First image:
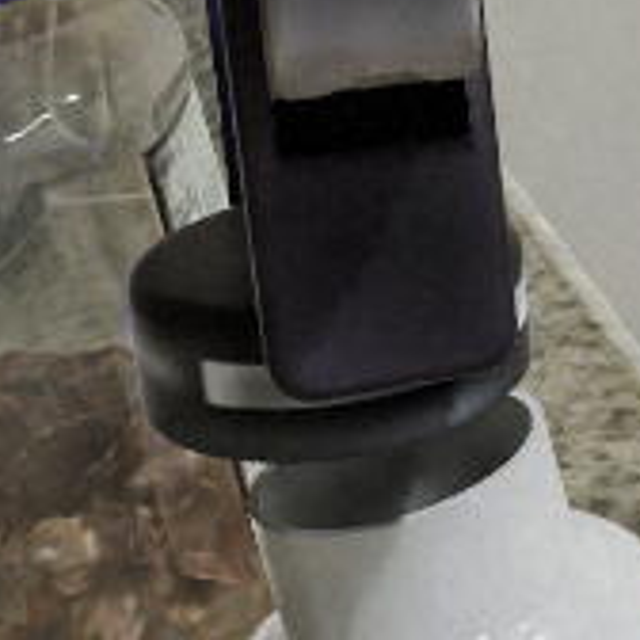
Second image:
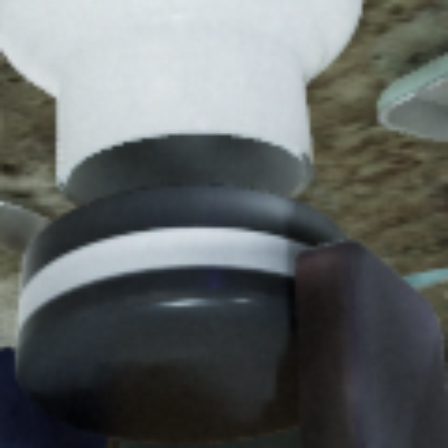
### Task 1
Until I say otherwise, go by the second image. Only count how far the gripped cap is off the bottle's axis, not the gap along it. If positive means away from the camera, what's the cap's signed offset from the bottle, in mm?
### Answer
+4.1 mm
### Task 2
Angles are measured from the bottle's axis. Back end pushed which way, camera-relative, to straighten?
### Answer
Away from the camera.
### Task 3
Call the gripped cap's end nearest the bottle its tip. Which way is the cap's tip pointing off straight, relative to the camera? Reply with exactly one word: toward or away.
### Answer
away
